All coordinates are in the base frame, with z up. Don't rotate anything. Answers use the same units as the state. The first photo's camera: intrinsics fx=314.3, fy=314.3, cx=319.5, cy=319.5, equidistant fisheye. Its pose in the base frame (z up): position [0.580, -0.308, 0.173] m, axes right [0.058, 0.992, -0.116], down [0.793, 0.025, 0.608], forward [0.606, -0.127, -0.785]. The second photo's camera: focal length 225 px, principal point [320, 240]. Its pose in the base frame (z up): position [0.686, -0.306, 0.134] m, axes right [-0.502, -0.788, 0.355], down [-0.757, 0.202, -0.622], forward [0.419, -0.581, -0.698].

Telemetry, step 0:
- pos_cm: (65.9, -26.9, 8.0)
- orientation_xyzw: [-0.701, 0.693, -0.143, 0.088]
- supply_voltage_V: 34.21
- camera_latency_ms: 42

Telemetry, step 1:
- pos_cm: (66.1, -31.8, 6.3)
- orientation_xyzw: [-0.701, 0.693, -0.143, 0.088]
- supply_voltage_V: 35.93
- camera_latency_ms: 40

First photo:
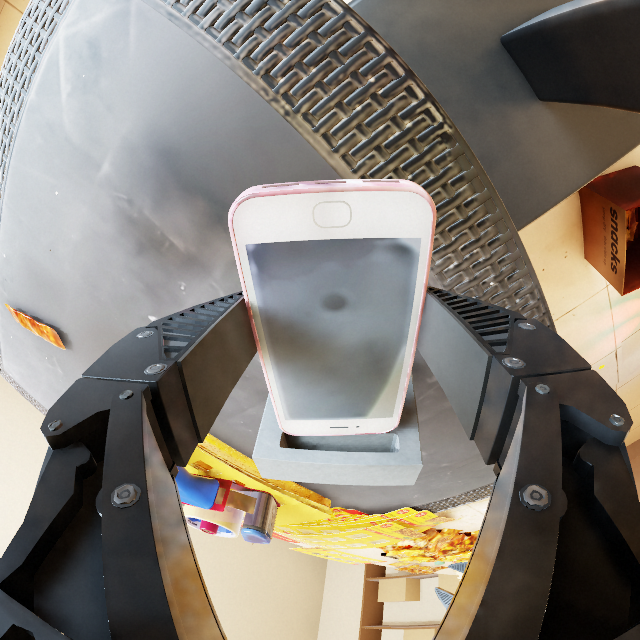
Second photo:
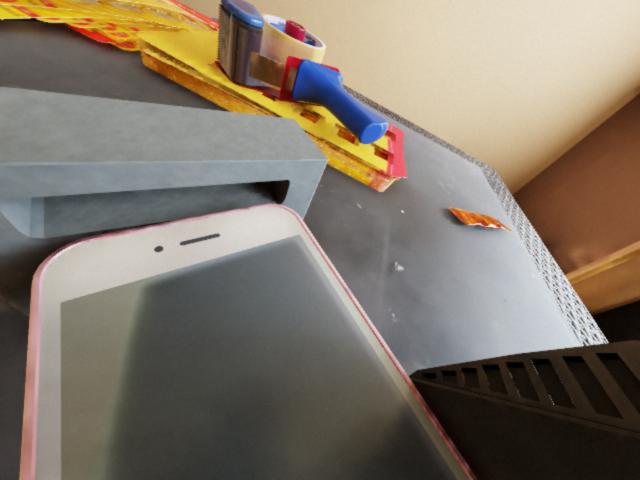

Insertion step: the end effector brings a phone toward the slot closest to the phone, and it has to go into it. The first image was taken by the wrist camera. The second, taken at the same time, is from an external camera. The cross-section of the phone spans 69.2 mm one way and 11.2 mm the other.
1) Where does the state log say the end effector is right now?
(66.1, -31.8, 6.3)

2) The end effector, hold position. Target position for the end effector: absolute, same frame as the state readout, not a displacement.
(66.1, -31.8, 6.3)

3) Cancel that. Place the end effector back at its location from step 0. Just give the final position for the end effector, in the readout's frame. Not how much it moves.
(65.9, -26.9, 8.0)

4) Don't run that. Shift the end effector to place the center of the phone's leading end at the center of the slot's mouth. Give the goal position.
(66.5, -31.7, 7.0)
